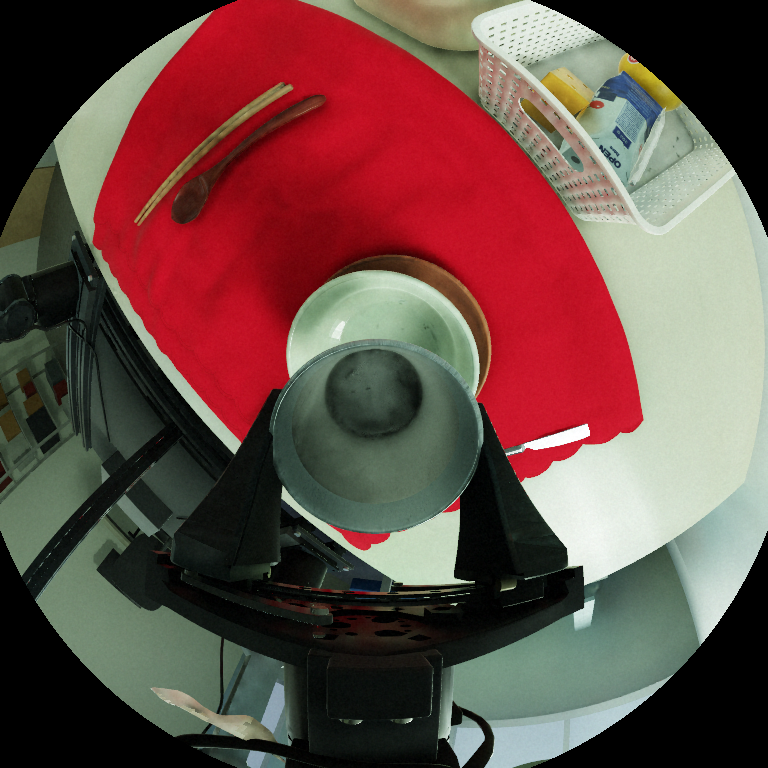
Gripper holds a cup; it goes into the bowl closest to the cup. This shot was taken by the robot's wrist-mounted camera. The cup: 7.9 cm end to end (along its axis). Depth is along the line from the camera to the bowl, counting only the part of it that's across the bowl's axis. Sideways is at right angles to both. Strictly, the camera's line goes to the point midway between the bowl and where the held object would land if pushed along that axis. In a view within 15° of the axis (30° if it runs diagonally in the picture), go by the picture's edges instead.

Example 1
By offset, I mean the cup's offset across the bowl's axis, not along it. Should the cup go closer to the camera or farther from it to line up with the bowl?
Closer

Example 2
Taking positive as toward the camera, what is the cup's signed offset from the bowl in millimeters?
-7.2 mm

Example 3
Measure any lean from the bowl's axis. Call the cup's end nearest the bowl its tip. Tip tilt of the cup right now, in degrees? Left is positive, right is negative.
+7°

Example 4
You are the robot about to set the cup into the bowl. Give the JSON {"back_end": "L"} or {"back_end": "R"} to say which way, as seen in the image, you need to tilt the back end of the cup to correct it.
{"back_end": "L"}

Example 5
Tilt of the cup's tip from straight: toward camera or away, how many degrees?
Away, 19°

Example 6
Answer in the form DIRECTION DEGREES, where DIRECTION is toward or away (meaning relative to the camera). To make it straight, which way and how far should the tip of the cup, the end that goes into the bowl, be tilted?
toward 19

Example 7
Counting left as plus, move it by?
3.9 mm

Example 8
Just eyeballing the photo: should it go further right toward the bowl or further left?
It should go further left.
